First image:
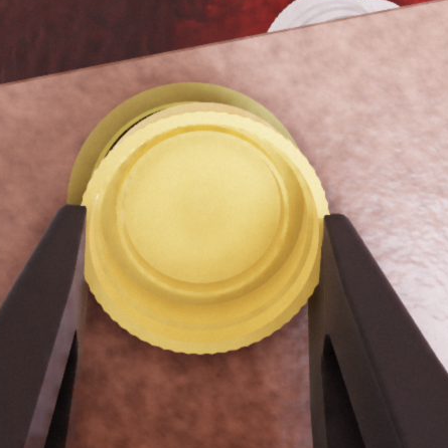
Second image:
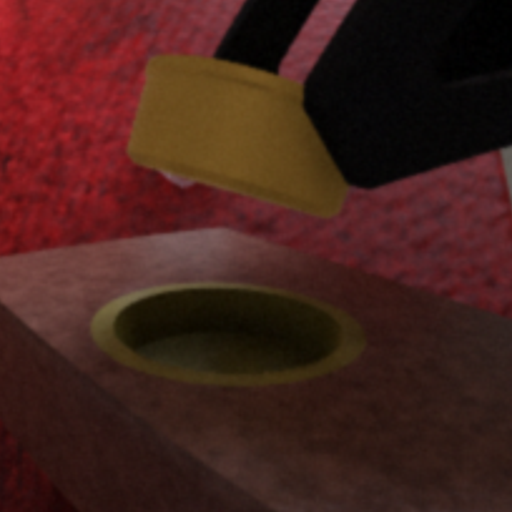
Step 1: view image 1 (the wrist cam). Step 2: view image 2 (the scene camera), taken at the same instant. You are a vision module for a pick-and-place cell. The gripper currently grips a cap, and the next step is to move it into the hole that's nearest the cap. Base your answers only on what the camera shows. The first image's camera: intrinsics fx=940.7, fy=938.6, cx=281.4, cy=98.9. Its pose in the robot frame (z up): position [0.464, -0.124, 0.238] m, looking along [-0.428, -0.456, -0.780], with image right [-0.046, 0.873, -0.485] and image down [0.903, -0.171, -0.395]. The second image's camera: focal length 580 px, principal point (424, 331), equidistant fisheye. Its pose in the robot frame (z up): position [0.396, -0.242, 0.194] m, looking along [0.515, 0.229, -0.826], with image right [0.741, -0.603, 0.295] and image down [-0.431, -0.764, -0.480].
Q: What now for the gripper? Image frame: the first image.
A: Tilt the cap's tail end 14° toward the top of the picture, pivoting on its leading end. Move the cap 2.0 mm left. Then slide it straight in.
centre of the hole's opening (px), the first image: (190, 203)
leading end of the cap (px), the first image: (202, 206)
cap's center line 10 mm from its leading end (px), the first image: (204, 228)
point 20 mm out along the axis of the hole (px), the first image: (188, 208)
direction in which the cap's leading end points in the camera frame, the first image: [-0.11, -0.17, 0.98]
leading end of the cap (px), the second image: (230, 189)
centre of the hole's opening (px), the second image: (228, 323)
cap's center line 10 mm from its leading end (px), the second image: (253, 118)
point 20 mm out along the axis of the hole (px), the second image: (240, 177)
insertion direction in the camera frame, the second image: [-0.16, 0.93, 0.33]
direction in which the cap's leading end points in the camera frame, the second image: [-0.30, 0.95, 0.12]
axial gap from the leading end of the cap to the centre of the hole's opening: 18.1 mm
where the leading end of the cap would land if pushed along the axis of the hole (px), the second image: (221, 318)
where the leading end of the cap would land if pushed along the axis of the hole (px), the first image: (203, 202)
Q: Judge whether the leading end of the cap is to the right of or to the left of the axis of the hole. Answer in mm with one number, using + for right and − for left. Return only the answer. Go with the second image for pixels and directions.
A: -1.1
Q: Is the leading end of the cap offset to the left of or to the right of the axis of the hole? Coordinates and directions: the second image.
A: left
